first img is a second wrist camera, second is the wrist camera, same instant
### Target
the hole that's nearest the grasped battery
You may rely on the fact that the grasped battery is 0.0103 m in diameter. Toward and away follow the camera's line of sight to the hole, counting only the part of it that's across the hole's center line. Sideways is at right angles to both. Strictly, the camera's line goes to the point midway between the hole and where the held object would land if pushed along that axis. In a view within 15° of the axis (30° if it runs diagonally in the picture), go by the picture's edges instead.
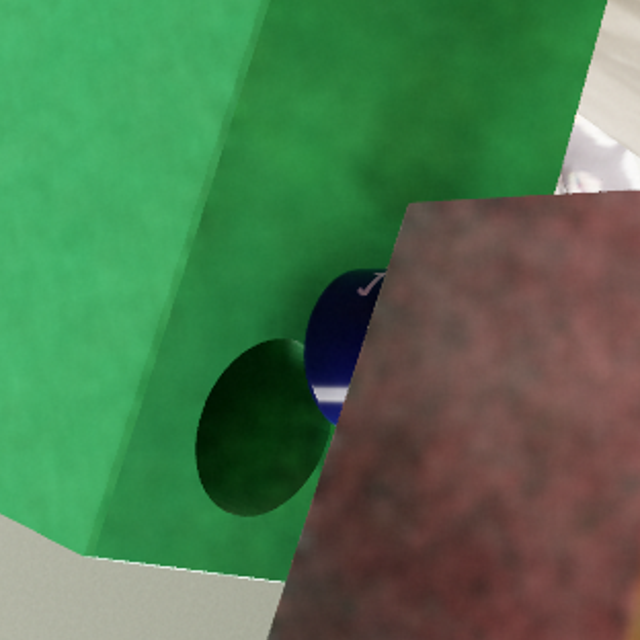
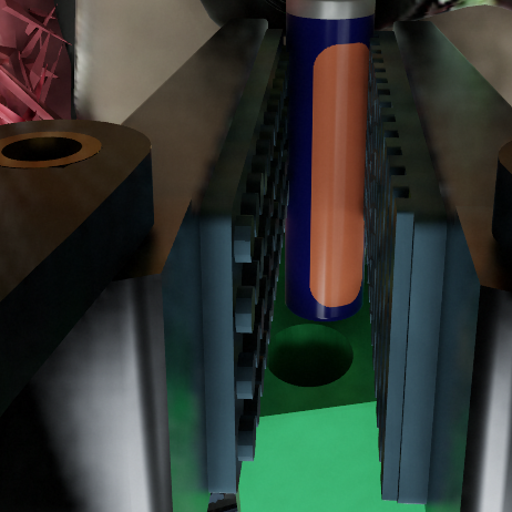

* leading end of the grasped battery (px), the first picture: [352, 349]
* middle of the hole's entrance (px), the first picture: [266, 427]
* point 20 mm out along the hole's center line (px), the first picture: [475, 511]
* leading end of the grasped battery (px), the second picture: [323, 305]
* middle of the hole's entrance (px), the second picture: [308, 354]
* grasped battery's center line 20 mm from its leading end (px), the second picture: [326, 161]
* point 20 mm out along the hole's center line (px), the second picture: [306, 228]
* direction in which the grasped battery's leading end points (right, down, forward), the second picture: [0.00, 0.93, 0.37]
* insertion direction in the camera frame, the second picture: [0.03, 0.82, 0.58]
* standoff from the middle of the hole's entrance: 2.5 mm
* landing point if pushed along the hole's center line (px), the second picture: [323, 319]
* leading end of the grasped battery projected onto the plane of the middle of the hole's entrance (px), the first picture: [327, 340]
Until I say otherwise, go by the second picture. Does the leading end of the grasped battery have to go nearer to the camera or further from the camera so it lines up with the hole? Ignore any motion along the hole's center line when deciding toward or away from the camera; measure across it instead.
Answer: nearer
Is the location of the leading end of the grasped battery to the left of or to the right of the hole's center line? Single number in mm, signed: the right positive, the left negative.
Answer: +2.0
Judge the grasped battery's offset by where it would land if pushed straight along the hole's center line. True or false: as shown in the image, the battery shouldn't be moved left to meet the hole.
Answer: False
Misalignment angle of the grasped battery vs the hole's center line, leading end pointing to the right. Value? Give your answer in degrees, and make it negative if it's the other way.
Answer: -1
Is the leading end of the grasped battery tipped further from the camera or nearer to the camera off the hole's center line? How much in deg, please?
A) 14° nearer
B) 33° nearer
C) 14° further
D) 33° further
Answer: A
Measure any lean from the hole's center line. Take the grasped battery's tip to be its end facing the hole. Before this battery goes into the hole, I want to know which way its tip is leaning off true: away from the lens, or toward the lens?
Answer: Toward the lens
